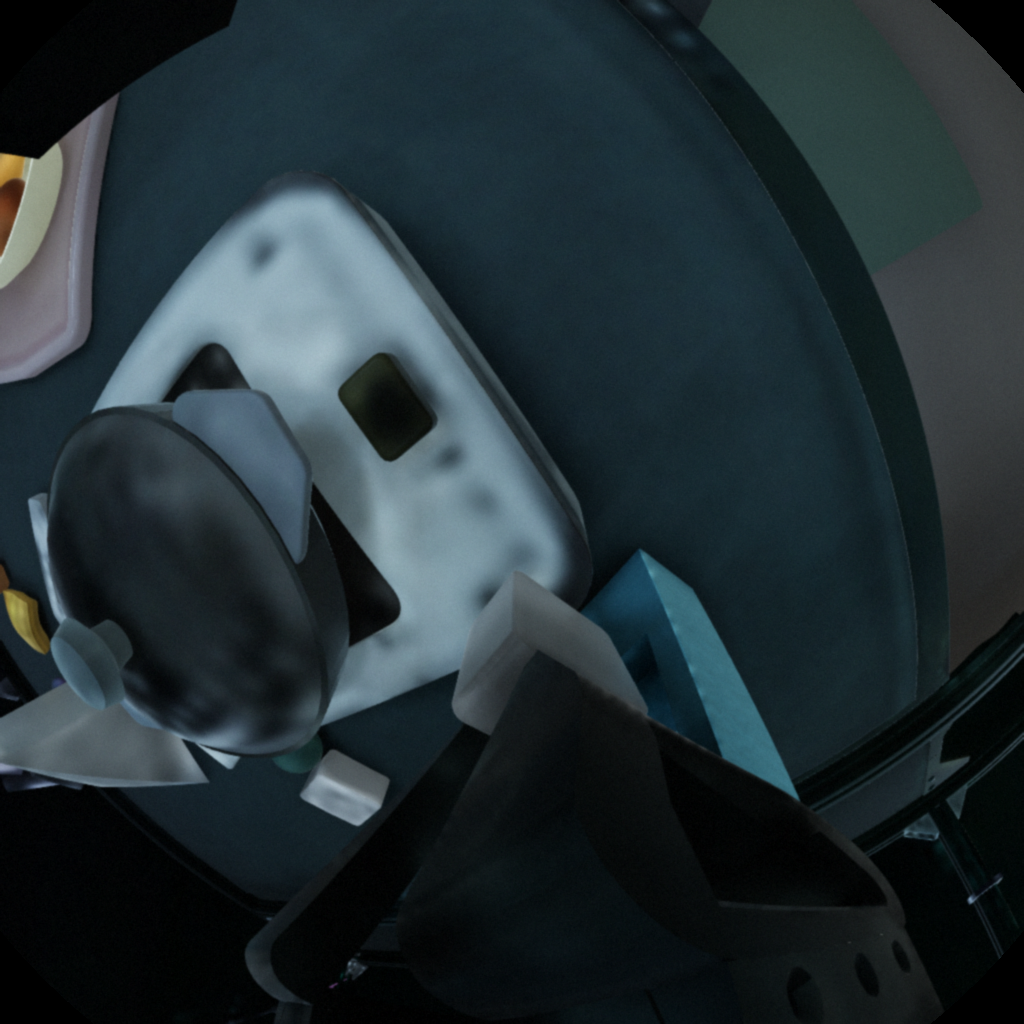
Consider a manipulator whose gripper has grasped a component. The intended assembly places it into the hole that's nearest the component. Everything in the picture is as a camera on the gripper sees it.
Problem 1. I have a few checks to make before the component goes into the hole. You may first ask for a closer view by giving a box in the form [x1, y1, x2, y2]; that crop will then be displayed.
[430, 560, 790, 920]
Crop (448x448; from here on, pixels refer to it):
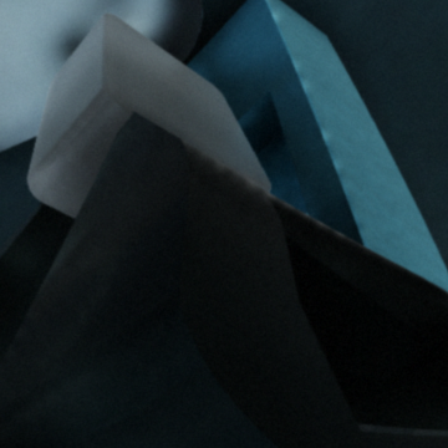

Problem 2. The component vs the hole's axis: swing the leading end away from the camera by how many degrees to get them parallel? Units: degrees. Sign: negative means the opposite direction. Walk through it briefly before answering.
If it were straight, the component would be seen about 60° from end-on
It's seen about 58° from end-on
Its tail end leans 60 - 58 = 2° nearer to the camera, so its leading end points further from the camera
Answer: -2

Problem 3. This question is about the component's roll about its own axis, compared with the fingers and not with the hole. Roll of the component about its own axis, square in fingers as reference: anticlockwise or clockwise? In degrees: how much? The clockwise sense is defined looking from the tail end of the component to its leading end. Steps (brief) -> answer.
Across its leading end, its midline runs from (176, 206) to (246, 134)
Square in the fingers, that would run from (175, 201) to (248, 139)
So it's rolled about 9° anticlockwise
Answer: 9 deg anticlockwise

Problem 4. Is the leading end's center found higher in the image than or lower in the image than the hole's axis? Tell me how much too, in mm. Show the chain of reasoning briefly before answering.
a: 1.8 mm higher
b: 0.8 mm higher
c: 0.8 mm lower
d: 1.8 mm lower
Leading end at (210, 172), hole at (248, 183)
Gap along the axis ≈ 11.0 mm
Pushed straight in, it lands at (248, 193)
Its miss has a component of 8.2 px toward the bottom of the picture
Scale that way ≈ 4.62 px/mm
Offset = 8.2 / 4.62 = 1.8 mm
Answer: d

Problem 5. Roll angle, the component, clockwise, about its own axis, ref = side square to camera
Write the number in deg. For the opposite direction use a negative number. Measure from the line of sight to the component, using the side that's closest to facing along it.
23

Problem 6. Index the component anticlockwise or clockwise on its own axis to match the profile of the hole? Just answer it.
clockwise

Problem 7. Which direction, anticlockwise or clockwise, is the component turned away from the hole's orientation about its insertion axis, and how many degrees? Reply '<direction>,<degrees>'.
anticlockwise,10

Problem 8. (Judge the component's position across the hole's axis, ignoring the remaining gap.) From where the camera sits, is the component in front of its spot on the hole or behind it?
in front

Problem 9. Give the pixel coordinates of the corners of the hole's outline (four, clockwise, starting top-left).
(203, 151), (269, 89), (311, 227), (219, 293)

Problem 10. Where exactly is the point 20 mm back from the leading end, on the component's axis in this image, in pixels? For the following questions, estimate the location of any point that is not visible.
(135, 127)

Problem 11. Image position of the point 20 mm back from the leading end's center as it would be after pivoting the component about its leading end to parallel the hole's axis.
(133, 127)
